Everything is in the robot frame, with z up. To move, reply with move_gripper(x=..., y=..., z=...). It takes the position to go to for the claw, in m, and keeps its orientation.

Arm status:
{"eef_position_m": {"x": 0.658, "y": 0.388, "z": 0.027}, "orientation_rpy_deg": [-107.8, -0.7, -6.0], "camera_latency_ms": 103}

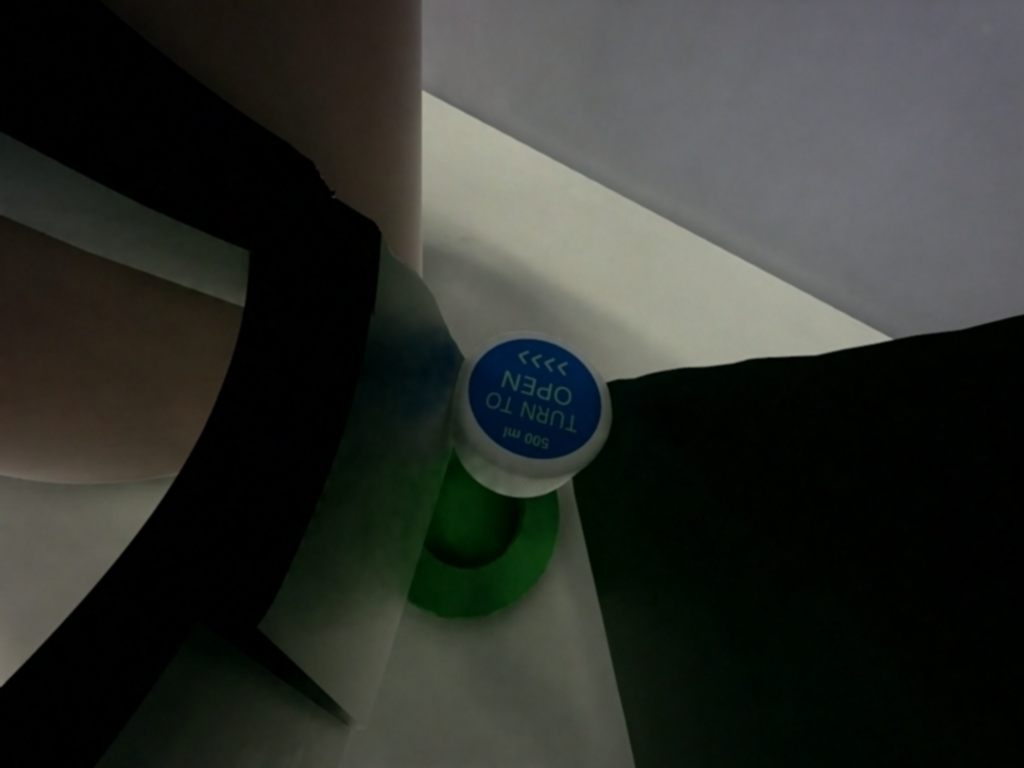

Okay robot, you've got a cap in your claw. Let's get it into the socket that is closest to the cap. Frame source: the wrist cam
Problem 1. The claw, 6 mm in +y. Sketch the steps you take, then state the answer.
Now at {"x": 0.658, "y": 0.388, "z": 0.027}
Move by {"x": 0.000, "y": 0.006, "z": 0.000}
x: 0.658 + 0.000 = 0.658
y: 0.388 + 0.006 = 0.394
z: 0.027 + 0.000 = 0.027
Final answer: move_gripper(x=0.658, y=0.394, z=0.027)
